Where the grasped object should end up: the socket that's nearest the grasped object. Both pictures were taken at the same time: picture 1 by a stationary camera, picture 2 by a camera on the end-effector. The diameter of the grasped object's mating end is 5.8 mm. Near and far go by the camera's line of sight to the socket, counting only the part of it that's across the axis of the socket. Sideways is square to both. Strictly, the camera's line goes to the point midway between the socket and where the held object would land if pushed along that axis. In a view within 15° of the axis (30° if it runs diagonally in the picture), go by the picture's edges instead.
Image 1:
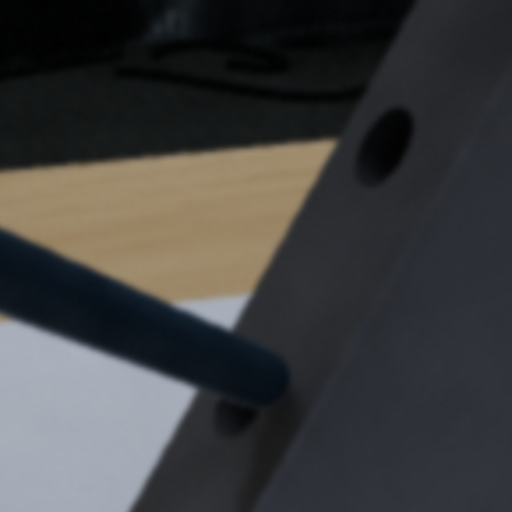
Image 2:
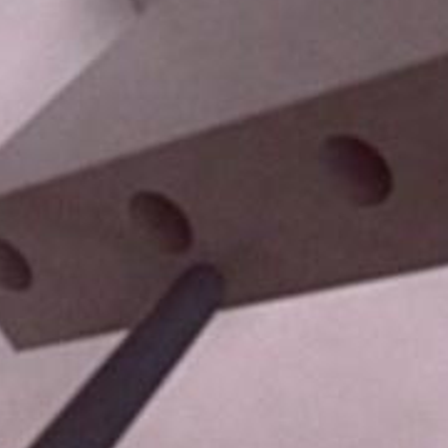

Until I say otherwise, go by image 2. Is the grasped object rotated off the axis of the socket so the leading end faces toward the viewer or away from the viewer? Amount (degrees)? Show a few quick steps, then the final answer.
Leading end at [214, 273]
10 mm back along its center line: [148, 353]
If it were straight, that would be at [150, 347]
The difference has a component of 5.9 px away from the viewer
At about 7.38 px/mm, that's 5.9 / 7.38 = 0.8 mm
Its tail end leans asin(0.8 / 10) = 5° that way, so its leading end points toward the viewer
=> Toward, 5°

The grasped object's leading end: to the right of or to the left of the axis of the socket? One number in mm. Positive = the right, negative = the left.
+6.2

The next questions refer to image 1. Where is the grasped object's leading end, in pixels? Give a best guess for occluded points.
[282, 387]

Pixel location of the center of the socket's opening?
[239, 400]

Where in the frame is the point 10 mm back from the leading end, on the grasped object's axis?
[174, 343]

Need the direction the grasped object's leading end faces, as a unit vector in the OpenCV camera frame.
[0.80, 0.22, 0.56]

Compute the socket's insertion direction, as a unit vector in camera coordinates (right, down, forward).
[0.79, 0.30, 0.53]

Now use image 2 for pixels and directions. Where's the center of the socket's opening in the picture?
[160, 222]

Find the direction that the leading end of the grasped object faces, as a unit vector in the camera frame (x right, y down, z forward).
[0.54, -0.65, 0.54]

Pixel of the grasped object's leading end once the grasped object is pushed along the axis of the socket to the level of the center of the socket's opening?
[217, 269]

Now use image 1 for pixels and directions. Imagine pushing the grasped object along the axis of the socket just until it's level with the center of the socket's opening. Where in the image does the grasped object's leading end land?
[288, 390]
